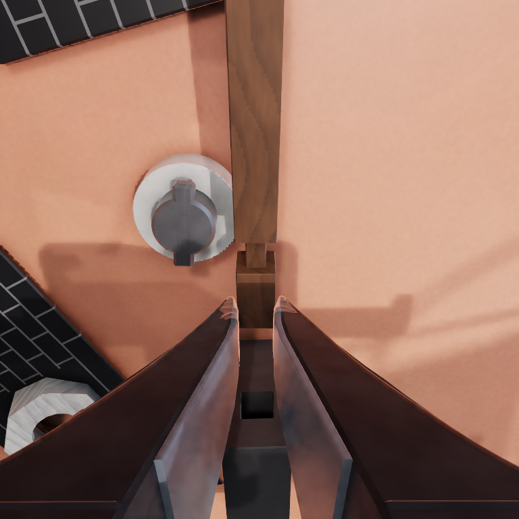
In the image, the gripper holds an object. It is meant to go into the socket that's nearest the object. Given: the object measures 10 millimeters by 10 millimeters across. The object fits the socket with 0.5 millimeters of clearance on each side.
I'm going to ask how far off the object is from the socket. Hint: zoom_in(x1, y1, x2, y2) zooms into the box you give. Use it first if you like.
zoom_in(70, 140, 360, 430)
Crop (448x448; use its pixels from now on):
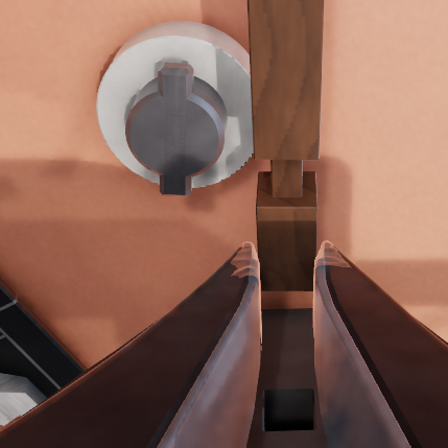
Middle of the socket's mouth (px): (288, 409)
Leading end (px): (287, 272)
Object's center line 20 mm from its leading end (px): (286, 186)
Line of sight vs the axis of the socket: 41°
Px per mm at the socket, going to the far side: 3.8
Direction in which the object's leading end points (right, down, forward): [0.00, 0.79, 0.61]
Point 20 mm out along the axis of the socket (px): (287, 336)
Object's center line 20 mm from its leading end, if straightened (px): (285, 178)
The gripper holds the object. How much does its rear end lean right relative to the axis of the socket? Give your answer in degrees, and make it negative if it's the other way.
+1
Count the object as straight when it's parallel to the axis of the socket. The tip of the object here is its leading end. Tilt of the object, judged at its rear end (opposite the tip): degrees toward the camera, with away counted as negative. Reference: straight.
7°
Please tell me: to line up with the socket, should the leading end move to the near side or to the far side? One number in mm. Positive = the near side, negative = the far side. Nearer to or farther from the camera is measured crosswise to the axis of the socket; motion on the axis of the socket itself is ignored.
+1.6
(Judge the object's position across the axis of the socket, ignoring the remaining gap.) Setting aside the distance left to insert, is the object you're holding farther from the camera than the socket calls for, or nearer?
Farther
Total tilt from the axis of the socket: 7°
